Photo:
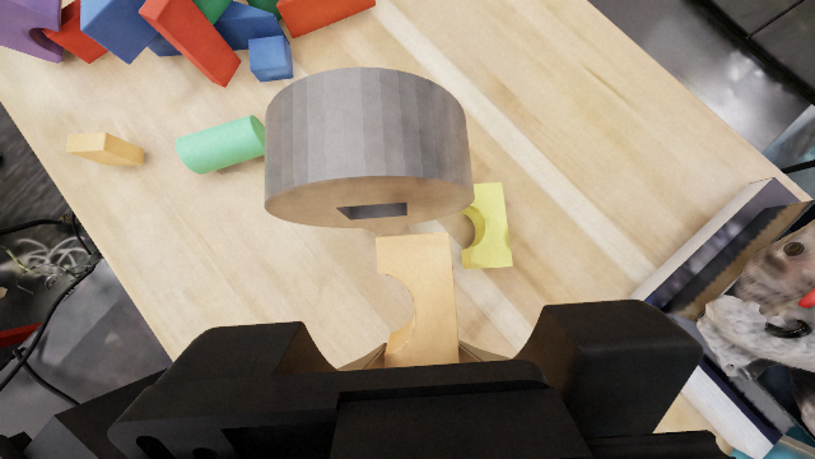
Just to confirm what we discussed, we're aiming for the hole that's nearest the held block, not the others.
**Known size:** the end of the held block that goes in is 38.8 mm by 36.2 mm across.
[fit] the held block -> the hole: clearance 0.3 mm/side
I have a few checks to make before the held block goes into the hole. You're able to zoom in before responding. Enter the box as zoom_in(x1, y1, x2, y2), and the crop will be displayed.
zoom_in(270, 159, 570, 459)
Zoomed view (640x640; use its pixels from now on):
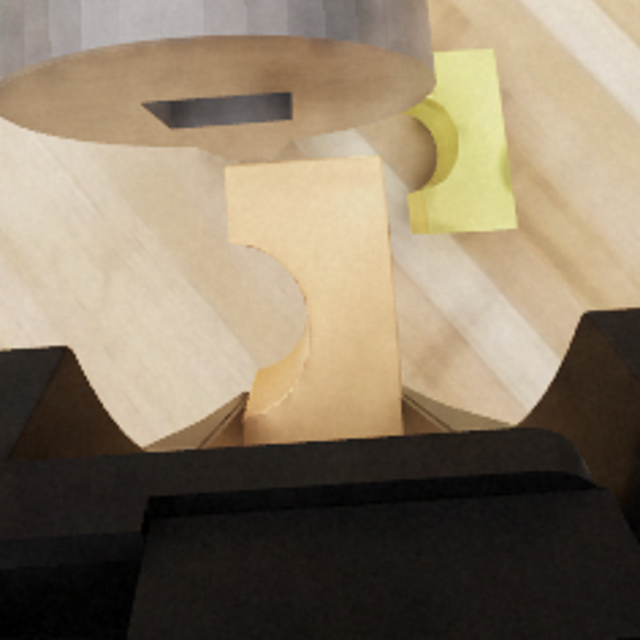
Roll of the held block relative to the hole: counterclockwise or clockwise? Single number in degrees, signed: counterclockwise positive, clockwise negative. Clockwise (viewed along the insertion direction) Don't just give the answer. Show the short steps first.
Across its leading end, its midline runs from [233, 167] to [374, 157]
Matched to the hole, that would run from [232, 167] to [373, 157]
So it's rolled about 1° counterclockwise
So: 1
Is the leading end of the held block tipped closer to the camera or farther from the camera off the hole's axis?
Closer
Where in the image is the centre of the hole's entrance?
[224, 112]
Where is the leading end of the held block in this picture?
[303, 162]
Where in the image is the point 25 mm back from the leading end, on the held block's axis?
[310, 255]
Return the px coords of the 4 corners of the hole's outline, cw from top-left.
[138, 102], [292, 91], [292, 120], [170, 129]
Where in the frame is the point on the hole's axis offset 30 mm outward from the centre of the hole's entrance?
[230, 217]
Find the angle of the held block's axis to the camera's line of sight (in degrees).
87
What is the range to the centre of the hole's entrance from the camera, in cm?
15.8 cm
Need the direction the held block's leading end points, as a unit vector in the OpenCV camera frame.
[-0.07, -1.00, 0.07]
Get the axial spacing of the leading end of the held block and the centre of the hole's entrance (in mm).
17.1
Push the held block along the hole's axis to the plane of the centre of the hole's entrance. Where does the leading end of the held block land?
[298, 101]
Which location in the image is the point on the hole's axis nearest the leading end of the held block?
[227, 171]
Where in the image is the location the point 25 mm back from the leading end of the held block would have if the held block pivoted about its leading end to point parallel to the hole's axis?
[310, 256]
